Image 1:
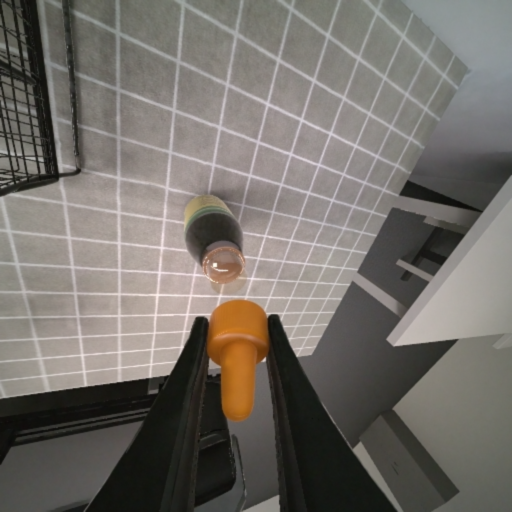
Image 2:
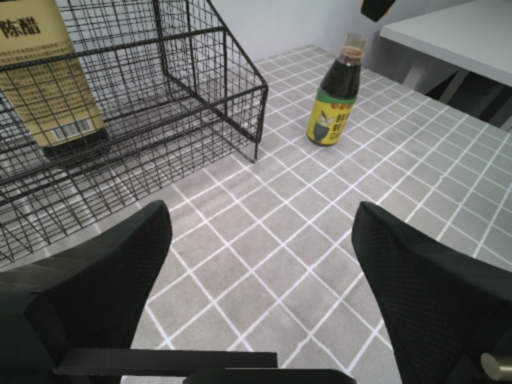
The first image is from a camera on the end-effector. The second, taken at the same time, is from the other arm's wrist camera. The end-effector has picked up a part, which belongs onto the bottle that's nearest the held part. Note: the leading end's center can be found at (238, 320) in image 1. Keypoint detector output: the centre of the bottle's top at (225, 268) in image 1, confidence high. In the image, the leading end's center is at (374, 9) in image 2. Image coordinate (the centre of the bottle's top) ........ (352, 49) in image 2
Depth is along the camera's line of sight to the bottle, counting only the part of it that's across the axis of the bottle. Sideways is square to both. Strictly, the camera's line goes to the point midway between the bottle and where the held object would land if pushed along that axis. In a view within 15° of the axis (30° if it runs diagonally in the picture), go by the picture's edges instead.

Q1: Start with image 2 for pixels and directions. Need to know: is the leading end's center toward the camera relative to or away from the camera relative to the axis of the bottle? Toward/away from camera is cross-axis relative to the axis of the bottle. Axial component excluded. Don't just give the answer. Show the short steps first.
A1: Image 2: leading end at (374, 9), bottle at (352, 49)
Image 1: leading end at (238, 320), bottle at (225, 268)
Let g be the gap along the axis, d the offset away from image 2's camera, and s the offset to the right in image 2
s ≈ 7.5 mm
In image 2 it looks 41.2 mm out along the axis: 0.96 g + 0.29 d = 41.2
In image 1 it looks -2.4 mm across the axis (right is positive): 1.0 d - 0.04 s = -2.4
Solving: g = 43.6 mm, d = -2.1 mm
Answer: toward
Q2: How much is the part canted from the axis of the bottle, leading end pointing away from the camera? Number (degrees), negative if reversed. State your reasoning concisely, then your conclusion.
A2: If it were straight, the part would be seen about 79° from end-on
It's seen about 65° from end-on
Its back end leans 79 - 65 = 14° toward the camera, so its leading end points away from the camera
Answer: 14
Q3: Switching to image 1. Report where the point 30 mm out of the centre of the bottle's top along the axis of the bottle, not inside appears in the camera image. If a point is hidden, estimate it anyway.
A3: (234, 294)
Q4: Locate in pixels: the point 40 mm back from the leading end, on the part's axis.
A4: (237, 404)
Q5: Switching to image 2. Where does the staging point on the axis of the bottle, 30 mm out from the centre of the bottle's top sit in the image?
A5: (362, 22)
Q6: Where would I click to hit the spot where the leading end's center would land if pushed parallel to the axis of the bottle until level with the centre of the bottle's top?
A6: (358, 51)
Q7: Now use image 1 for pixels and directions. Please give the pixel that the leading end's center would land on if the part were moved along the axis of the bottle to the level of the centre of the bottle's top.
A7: (224, 277)
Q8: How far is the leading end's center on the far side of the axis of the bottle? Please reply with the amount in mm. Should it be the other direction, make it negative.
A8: 7.4
